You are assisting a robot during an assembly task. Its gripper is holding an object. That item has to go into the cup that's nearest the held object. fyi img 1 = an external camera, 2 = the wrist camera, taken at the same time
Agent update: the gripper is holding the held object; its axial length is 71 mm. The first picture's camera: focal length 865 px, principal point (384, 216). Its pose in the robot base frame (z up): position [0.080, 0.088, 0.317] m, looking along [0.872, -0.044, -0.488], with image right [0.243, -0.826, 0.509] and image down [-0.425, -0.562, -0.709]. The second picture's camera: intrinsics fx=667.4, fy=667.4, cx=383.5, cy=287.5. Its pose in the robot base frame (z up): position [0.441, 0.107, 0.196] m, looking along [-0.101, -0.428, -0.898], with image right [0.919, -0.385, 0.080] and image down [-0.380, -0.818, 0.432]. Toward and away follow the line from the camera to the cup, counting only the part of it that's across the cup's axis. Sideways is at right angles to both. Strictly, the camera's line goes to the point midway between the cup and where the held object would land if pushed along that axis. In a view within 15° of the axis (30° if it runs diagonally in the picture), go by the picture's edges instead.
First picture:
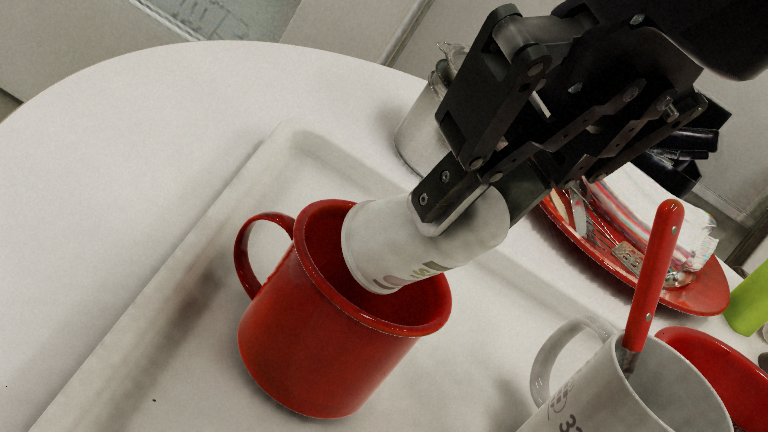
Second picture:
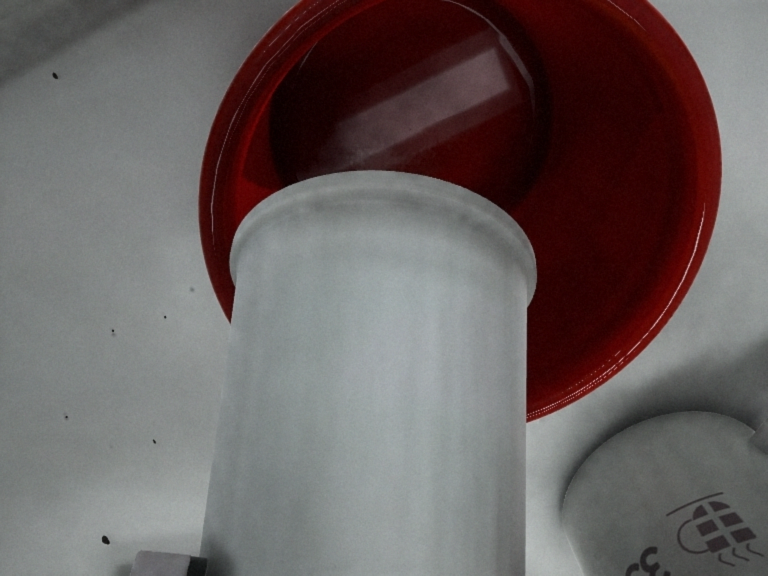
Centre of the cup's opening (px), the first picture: (378, 262)
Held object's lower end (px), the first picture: (375, 247)

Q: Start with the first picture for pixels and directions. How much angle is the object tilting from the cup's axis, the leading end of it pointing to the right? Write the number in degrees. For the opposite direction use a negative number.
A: -26

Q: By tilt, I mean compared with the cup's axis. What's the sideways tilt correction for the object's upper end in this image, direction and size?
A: Left, 26°
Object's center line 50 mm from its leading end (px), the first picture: (456, 223)

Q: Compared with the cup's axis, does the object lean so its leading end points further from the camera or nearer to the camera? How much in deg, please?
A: Further, 18 degrees
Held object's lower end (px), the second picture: (383, 273)
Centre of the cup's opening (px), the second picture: (467, 234)

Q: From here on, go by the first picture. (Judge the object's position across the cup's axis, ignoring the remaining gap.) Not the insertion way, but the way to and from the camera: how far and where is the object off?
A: 15.1 mm too close to the camera

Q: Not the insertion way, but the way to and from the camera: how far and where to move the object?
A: 15.1 mm farther from the camera
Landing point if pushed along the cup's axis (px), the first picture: (359, 269)
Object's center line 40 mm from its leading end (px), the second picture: (363, 548)
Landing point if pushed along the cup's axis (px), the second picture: (376, 236)
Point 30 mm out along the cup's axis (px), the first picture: (409, 219)
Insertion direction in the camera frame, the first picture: [-0.51, 0.71, 0.49]

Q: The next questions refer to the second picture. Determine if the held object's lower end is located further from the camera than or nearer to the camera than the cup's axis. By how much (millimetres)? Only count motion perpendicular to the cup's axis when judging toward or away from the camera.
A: Nearer, 5.6 mm

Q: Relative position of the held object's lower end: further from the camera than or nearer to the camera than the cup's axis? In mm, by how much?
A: Nearer, 5.6 mm
